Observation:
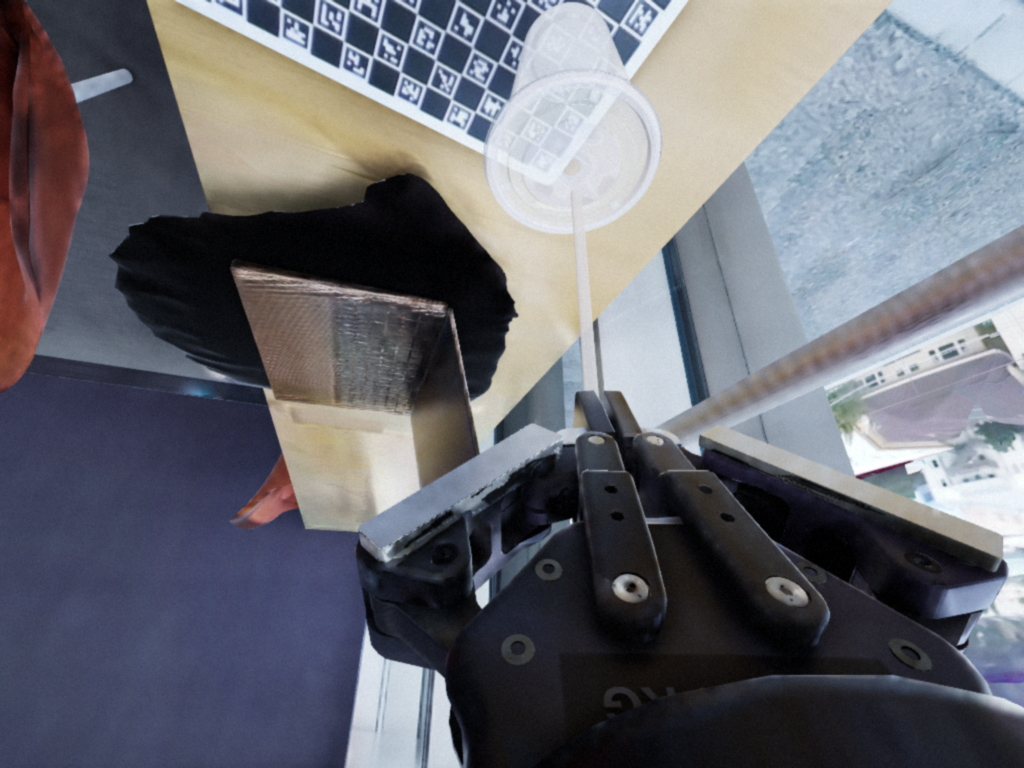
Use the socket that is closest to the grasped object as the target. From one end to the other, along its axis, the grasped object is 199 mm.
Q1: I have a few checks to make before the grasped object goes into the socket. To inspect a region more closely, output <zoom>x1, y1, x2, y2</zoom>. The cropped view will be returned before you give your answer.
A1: <zoom>520, 120, 640, 240</zoom>
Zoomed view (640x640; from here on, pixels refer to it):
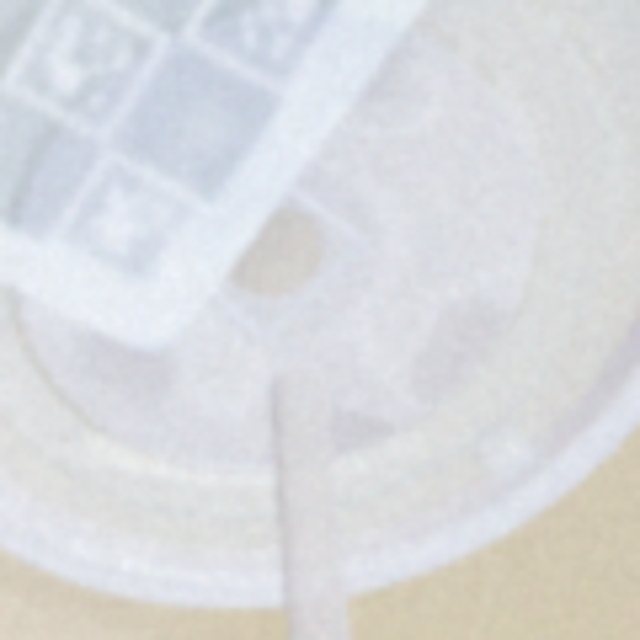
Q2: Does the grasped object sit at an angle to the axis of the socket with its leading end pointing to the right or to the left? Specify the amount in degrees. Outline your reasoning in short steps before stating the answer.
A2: Leading end at [298, 387]
30 mm back along its center line: [314, 595]
If it were straight, that would be at [317, 598]
The difference has a component of 2.2 px to the left
At about 10.44 px/mm, that's 2.2 / 10.44 = 0.2 mm
Its rear end leans asin(0.2 / 30) = 0° that way
Final answer: 0°
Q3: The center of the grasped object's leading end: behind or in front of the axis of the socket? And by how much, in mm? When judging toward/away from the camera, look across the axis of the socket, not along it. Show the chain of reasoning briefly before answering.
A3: Leading end at [298, 387], socket at [261, 266]
Gap along the axis ≈ 22.6 mm
Pushed straight in, it lands at [286, 244]
Its miss has a component of 17.9 px toward the viewer
Scale that way ≈ 8.2 px/mm
Offset = 17.9 / 8.2 = 2.2 mm
Final answer: In front, 2.2 mm
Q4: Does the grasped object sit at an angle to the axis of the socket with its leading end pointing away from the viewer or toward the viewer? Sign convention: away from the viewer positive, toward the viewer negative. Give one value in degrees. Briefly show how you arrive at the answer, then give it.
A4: Leading end at [298, 387]
30 mm back along its center line: [314, 595]
If it were straight, that would be at [317, 598]
The difference has a component of 3.0 px toward the viewer
At about 7.8 px/mm, that's 3.0 / 7.8 = 0.4 mm
Its rear end leans asin(0.4 / 30) = 1° that way, so its leading end points away from the viewer
Final answer: +1
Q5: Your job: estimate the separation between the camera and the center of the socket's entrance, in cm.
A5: 28.3 cm
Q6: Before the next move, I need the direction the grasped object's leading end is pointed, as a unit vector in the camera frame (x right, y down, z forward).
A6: [0.02, -0.88, 0.47]
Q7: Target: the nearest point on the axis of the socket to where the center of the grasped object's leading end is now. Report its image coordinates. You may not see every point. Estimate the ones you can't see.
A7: [272, 409]
